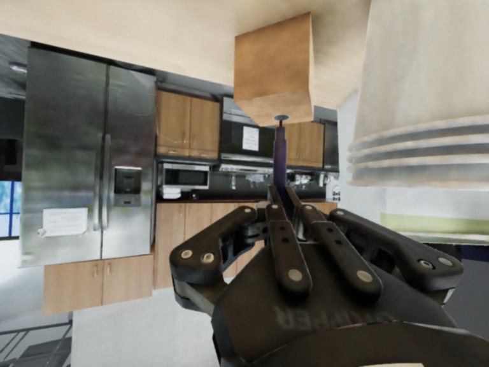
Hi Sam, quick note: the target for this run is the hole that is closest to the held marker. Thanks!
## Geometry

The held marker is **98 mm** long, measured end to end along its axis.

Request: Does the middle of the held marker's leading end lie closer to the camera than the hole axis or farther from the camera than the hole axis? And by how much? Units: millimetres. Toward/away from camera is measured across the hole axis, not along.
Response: Hard to tell from this view: somewhere between 10.0 mm closer and 1.0 mm farther. A closer look or another angle would help.
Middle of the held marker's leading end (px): [280, 119]
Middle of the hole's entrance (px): [281, 117]
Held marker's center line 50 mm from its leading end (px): [279, 174]
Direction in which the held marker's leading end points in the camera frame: [0.03, -1.00, 0.02]
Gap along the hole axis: 3.1 mm
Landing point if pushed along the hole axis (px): [280, 116]
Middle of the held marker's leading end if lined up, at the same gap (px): [281, 121]
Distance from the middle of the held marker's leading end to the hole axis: 3.3 mm
